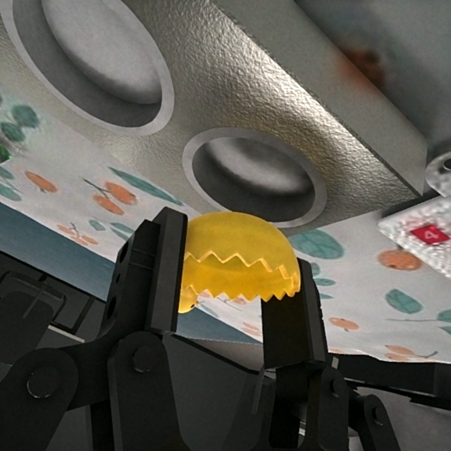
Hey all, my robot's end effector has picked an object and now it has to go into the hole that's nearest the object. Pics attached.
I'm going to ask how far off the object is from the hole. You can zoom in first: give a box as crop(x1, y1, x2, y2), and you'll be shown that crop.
crop(140, 70, 400, 330)
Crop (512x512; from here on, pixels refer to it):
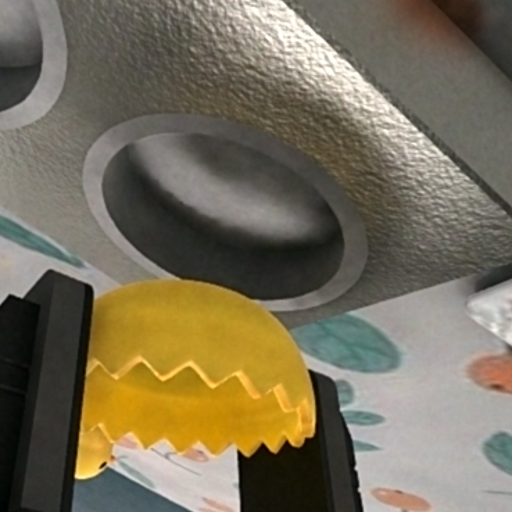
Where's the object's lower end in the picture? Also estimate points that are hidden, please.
[186, 309]
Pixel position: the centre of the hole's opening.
[217, 228]
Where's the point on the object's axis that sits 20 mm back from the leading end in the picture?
[174, 415]
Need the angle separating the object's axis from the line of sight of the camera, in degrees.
65°
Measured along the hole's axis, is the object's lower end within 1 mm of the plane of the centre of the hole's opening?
No
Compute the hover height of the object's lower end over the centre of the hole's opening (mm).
15.6 mm
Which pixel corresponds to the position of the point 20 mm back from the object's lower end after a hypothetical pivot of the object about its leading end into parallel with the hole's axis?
[147, 406]
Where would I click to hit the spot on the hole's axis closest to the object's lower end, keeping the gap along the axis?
[190, 296]
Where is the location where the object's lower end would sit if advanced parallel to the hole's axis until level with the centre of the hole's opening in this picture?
[213, 243]
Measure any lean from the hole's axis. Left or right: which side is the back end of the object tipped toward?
Right
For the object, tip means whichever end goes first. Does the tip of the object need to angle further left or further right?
Further right
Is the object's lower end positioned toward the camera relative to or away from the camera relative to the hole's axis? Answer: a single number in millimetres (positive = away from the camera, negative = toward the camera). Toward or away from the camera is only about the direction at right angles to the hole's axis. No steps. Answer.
5.4
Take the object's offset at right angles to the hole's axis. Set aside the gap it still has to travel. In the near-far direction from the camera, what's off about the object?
It's too far from the camera.
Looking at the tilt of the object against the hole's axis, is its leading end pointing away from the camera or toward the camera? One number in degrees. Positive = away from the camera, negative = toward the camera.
-1
